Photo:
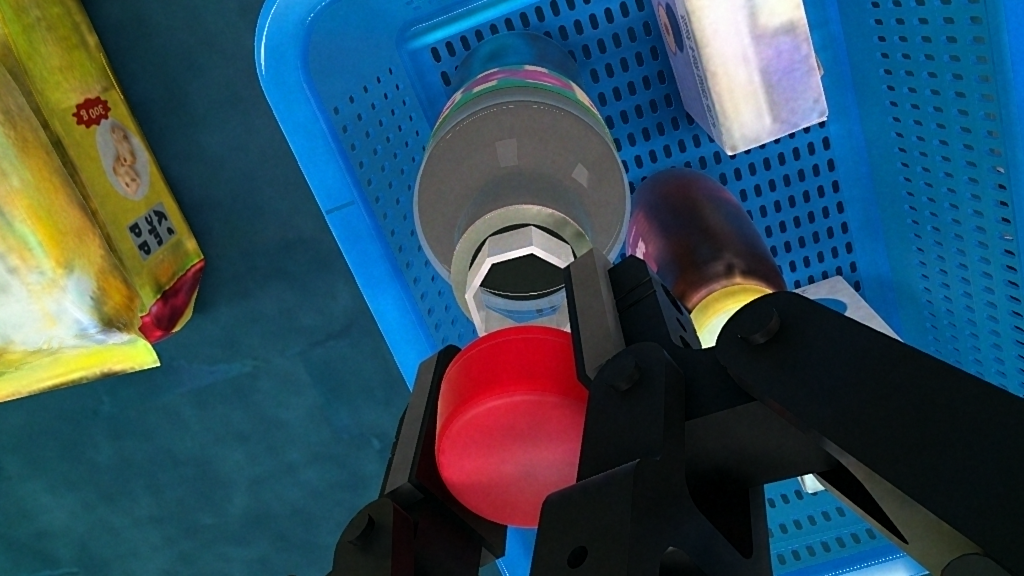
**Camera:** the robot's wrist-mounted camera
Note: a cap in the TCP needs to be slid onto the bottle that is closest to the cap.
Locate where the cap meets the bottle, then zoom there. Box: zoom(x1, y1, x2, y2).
zoom(330, 110, 750, 530)
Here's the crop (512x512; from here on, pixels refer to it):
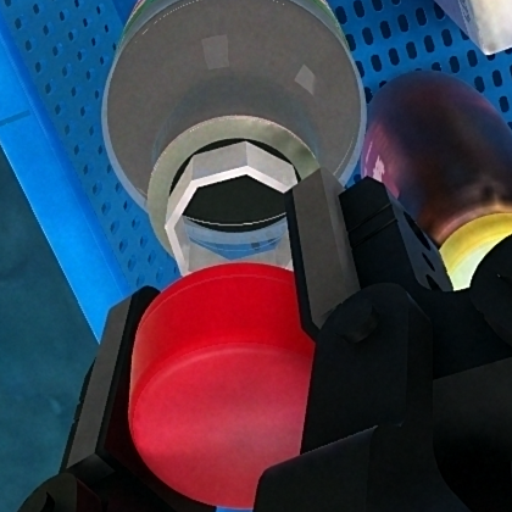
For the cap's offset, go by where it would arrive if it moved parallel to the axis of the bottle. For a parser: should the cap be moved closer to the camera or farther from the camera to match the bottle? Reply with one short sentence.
It should be moved closer to the camera.
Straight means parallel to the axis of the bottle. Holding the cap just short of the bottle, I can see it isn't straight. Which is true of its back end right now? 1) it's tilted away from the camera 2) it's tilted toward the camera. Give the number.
1
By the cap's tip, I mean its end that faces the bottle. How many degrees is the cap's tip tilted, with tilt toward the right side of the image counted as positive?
2°
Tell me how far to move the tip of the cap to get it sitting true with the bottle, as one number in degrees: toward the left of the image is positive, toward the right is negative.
2°
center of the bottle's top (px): [238, 234]
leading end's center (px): [245, 353]
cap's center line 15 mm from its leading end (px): [243, 429]
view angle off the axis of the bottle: 25 deg
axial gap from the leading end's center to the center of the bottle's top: 36 mm
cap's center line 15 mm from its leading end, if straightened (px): [247, 418]
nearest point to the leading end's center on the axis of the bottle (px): [242, 344]
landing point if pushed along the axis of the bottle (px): [240, 242]
